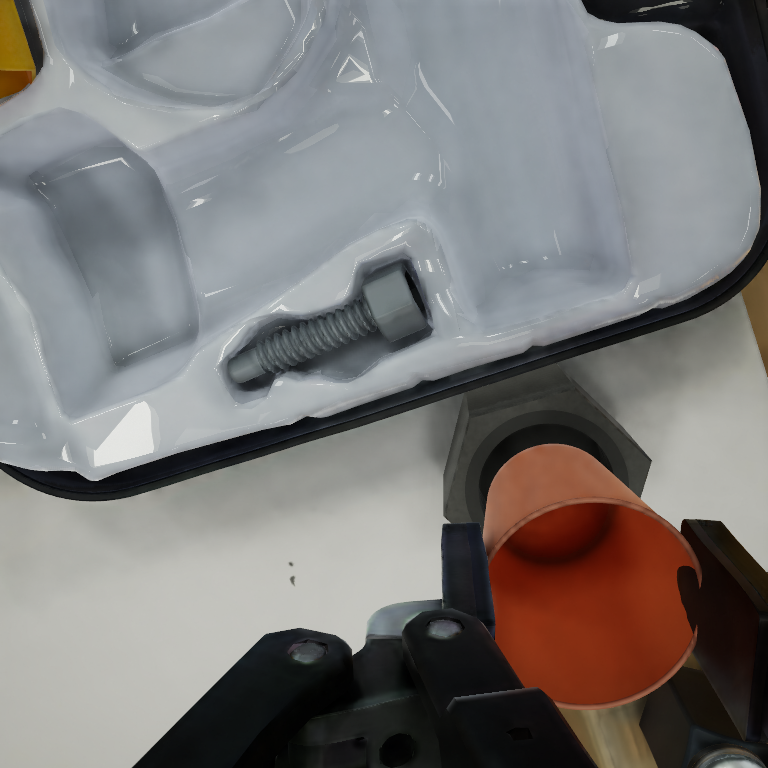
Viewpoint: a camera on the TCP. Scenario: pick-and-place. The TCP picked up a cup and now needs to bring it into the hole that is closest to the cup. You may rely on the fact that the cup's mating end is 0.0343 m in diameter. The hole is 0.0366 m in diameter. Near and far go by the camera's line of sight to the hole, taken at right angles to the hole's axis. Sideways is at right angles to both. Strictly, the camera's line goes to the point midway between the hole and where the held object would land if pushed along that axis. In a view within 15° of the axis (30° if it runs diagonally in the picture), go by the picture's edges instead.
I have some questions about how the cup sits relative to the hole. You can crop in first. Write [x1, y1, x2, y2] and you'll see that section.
[320, 290, 670, 640]
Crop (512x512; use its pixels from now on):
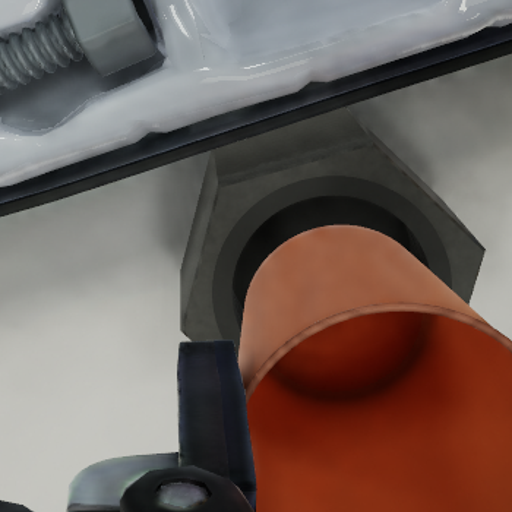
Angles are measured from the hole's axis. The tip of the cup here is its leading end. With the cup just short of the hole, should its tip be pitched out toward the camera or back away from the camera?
Back away from the camera
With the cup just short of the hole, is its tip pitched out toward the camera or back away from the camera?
Out toward the camera
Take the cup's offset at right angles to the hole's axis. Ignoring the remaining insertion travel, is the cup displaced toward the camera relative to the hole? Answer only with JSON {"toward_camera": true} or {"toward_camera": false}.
{"toward_camera": true}
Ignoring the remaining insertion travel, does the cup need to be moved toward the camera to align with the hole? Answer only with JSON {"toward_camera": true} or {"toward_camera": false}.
{"toward_camera": false}
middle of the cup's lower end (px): (337, 312)
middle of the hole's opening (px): (331, 291)
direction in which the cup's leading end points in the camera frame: [0.04, -0.22, 0.97]
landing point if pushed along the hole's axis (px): (316, 258)
